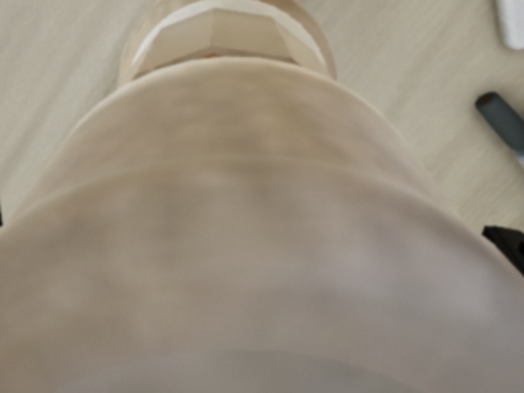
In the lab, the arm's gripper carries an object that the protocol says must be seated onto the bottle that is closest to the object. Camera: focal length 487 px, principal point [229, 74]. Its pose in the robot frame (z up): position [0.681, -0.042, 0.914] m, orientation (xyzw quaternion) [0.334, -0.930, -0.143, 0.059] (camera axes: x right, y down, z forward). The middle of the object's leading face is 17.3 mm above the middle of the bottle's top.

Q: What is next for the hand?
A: It's lined up and straight, so push it straight on.
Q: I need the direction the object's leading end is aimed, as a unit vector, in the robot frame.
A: [-0.01, -0.01, -1.00]
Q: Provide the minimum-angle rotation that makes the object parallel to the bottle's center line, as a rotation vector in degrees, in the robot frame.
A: [1, -1, 0]
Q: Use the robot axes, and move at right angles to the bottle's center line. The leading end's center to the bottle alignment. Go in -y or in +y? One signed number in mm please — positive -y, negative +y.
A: -1
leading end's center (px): [233, 239]
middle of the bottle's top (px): [227, 185]
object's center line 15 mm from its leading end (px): [234, 307]
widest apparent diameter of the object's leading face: 385 px
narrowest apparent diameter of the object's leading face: 328 px
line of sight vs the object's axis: 36°
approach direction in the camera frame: [-0.01, -0.31, 0.95]
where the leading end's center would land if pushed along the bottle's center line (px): [231, 185]
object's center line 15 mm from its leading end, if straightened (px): [236, 307]
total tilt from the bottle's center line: 1°
